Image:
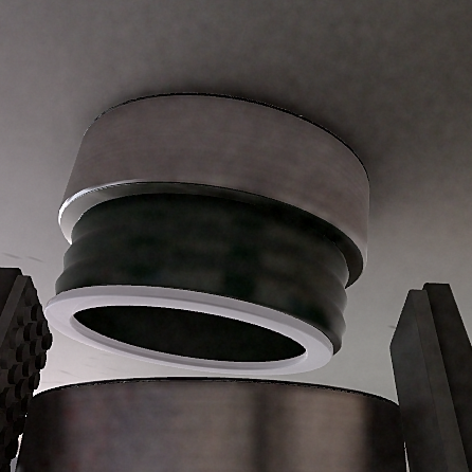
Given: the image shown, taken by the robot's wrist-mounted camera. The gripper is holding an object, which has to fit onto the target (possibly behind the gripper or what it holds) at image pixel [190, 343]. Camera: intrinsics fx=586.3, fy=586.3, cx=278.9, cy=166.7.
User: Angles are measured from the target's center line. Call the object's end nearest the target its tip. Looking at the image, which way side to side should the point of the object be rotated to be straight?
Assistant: Right
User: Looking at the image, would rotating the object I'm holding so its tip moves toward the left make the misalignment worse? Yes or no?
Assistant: Yes
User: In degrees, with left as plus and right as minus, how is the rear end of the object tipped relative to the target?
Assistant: -6°
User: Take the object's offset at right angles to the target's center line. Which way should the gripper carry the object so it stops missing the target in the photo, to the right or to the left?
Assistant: It should carry it to the left.
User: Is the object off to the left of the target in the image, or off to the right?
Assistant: It's off to the right.
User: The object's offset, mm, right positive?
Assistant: 8.0 mm
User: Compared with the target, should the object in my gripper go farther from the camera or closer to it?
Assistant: It should go farther from the camera.
